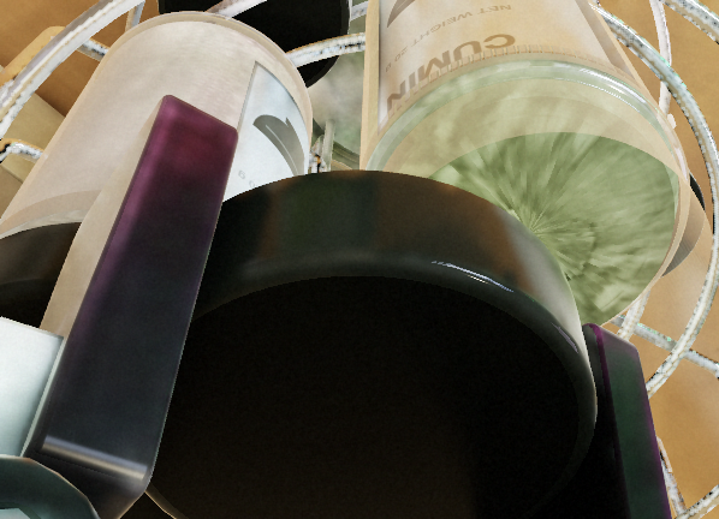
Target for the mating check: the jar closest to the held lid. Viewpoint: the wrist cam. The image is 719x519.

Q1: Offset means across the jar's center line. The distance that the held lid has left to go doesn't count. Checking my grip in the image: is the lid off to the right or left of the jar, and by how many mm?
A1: Left, 20.2 mm
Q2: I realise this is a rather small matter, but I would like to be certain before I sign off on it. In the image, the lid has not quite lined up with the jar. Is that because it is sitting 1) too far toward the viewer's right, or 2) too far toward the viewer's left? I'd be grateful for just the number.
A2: 2
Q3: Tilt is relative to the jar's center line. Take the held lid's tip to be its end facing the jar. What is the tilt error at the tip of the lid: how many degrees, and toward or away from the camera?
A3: 6° toward the camera
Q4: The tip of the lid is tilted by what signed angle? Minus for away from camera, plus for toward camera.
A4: +6°
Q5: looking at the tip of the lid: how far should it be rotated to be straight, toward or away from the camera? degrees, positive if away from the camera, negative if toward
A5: +6°
